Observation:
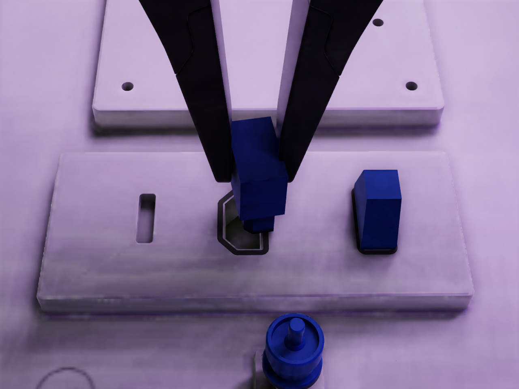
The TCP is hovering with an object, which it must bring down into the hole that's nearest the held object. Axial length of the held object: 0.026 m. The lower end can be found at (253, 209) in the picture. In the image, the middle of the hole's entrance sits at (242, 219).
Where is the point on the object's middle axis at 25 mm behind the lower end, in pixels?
(256, 151)
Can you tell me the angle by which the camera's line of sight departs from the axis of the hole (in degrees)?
34°
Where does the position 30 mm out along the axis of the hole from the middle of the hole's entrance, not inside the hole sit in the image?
(242, 153)
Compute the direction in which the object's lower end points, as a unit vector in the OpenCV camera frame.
[-0.03, 0.62, 0.78]
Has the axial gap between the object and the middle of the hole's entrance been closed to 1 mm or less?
yes
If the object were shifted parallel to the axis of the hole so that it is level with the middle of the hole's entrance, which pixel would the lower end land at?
(253, 211)
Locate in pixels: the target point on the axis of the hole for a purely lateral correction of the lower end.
(242, 218)
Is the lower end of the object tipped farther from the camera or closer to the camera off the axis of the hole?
closer
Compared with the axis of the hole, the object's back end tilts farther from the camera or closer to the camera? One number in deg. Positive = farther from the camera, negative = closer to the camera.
3
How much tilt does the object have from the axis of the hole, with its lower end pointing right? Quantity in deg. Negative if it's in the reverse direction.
-1
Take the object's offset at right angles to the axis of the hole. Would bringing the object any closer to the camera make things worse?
No
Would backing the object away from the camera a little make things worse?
Yes
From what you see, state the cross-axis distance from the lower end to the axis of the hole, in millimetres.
4 mm
